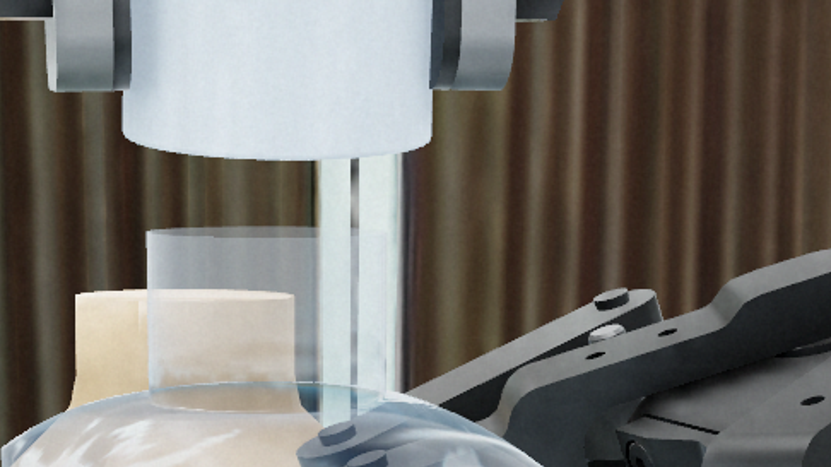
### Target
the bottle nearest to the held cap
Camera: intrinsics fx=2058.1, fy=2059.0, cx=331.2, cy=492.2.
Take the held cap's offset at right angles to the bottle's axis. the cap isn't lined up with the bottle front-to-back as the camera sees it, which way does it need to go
back, away from the camera
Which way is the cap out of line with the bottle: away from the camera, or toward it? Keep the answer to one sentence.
It is out of line toward the camera.
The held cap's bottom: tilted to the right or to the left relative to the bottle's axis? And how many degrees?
Left, 1°
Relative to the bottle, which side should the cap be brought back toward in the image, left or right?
Left
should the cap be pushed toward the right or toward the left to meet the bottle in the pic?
toward the left
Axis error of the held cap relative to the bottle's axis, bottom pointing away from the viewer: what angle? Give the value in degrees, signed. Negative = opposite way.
+9
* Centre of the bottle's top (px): (266, 395)
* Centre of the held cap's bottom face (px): (277, 136)
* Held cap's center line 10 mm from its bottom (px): (278, 29)
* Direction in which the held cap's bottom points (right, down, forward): [-0.02, 0.95, 0.31]
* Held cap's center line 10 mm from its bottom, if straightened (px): (276, 29)
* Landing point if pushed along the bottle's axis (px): (278, 404)
